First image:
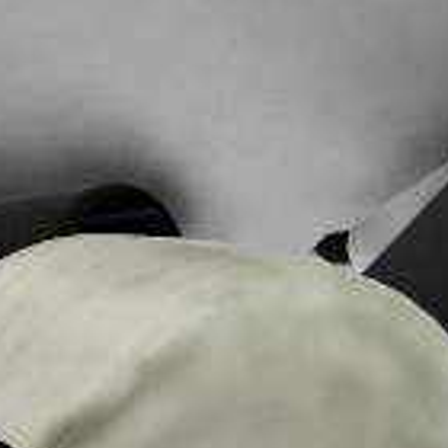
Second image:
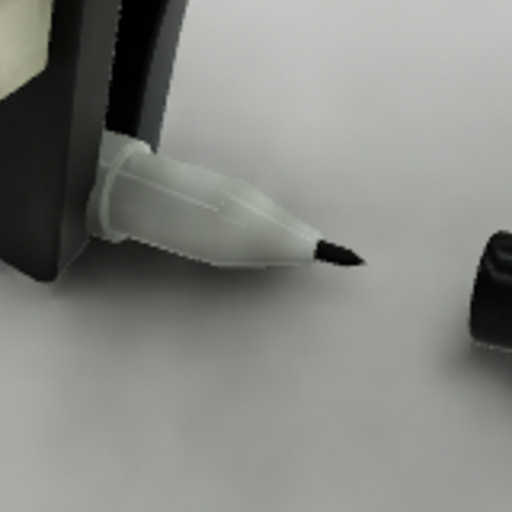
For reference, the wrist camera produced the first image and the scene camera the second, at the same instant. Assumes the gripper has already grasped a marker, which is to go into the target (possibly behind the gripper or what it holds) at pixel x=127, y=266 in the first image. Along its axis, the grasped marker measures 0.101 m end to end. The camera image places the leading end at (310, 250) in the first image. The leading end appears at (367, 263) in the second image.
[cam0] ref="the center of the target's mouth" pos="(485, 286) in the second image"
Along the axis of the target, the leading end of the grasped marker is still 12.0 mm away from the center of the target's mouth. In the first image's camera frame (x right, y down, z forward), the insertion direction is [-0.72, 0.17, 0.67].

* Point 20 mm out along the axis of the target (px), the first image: (375, 240)
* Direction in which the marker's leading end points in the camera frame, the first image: [-0.63, 0.15, 0.76]
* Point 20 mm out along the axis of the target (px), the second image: (277, 238)
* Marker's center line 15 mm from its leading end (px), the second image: (222, 221)
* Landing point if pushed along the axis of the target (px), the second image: (491, 291)
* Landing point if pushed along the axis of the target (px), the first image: (170, 264)
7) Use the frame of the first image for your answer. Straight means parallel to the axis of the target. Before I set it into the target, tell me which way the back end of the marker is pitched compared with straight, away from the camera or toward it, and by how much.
Toward the camera by 8°
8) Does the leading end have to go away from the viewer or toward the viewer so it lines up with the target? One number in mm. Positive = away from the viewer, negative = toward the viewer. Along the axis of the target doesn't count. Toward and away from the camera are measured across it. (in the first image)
-3
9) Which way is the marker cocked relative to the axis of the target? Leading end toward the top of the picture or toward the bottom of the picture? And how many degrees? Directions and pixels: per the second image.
2° down
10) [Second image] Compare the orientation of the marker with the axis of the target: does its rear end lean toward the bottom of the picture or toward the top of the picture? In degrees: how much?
2° up
